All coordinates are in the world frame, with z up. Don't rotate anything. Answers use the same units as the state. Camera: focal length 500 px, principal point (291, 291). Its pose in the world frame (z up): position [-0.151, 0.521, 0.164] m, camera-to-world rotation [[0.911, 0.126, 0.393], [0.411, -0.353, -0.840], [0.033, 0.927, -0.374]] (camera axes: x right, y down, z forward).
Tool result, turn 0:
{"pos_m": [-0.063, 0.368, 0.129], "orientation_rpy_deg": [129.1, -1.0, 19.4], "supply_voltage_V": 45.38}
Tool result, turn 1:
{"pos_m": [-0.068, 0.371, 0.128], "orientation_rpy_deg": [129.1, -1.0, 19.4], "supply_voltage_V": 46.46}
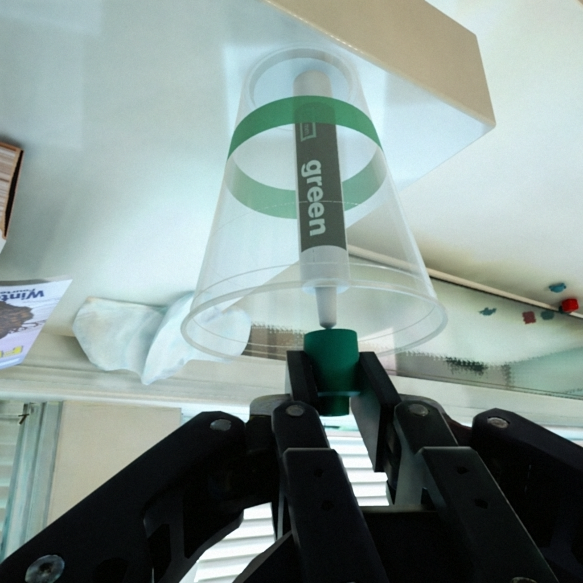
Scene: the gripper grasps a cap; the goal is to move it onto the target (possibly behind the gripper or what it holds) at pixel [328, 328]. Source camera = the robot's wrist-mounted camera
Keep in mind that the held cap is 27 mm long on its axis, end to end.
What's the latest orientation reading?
[129.1, -1.0, 19.4]
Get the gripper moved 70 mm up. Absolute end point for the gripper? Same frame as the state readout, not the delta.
[-0.068, 0.371, 0.198]
